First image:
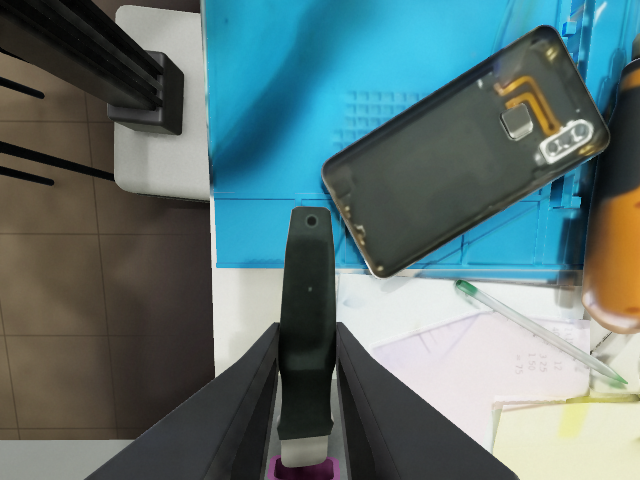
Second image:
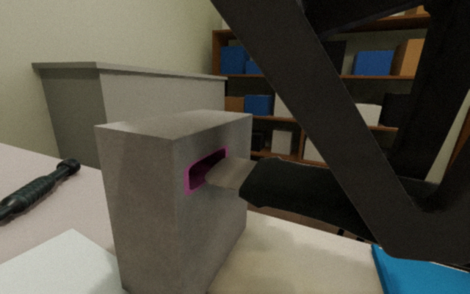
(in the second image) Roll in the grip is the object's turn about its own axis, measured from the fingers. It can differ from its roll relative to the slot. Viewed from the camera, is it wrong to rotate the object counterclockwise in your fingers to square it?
Yes

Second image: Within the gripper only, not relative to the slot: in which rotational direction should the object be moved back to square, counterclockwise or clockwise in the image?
Clockwise

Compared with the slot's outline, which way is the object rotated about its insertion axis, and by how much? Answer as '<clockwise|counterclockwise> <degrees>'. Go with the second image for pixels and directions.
counterclockwise 8

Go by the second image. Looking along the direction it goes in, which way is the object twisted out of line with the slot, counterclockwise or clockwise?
It's twisted 8° counterclockwise out of line.
